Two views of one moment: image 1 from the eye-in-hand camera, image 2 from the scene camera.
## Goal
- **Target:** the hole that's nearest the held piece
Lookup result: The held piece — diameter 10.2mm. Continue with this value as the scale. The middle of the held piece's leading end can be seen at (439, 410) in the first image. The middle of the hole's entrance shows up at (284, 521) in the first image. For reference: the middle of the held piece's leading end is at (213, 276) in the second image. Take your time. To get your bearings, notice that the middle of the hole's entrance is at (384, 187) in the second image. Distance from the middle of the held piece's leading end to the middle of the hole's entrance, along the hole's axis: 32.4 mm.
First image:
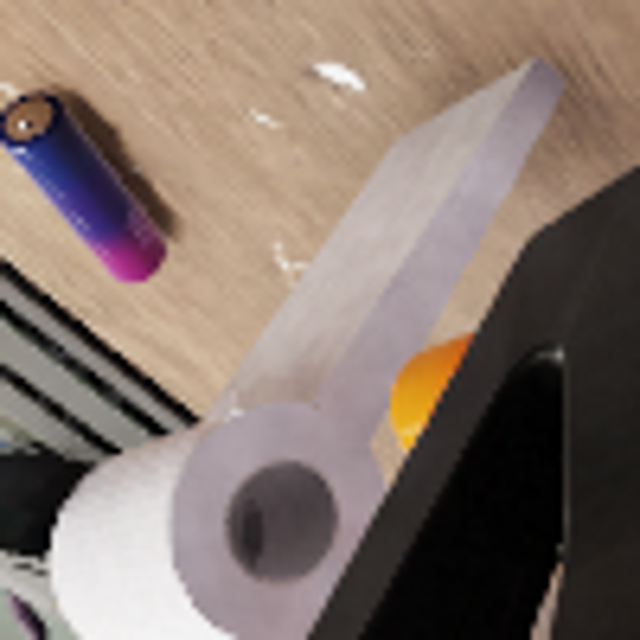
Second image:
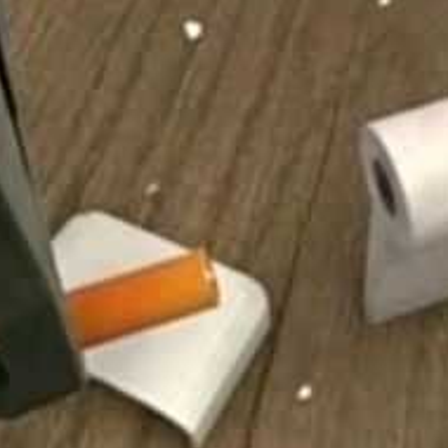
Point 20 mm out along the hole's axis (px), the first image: (374, 501)
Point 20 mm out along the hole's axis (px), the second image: (276, 223)
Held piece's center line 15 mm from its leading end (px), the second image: (128, 303)
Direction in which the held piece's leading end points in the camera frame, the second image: [0.95, -0.28, 0.10]
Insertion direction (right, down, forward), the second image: [0.94, -0.27, 0.21]
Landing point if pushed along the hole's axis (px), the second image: (389, 217)
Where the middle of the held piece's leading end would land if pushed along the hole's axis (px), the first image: (285, 455)
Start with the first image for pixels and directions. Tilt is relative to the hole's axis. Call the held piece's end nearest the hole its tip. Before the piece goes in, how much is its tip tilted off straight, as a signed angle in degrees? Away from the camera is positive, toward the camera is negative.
-6°
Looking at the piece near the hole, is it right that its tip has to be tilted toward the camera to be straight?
No
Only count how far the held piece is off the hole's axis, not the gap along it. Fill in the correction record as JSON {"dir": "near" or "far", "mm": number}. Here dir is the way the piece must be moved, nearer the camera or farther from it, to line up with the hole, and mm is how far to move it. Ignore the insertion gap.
{"dir": "near", "mm": 1}
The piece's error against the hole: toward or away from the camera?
Away
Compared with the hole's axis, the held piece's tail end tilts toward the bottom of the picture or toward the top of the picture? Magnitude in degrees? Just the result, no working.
Up, 1 deg
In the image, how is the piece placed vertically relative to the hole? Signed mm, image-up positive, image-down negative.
+6 mm
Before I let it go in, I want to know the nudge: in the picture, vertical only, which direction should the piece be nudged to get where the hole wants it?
Down
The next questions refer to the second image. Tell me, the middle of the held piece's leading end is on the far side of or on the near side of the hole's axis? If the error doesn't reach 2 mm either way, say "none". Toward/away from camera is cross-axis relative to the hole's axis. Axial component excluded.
Far side
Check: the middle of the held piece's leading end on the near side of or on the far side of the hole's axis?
Far side
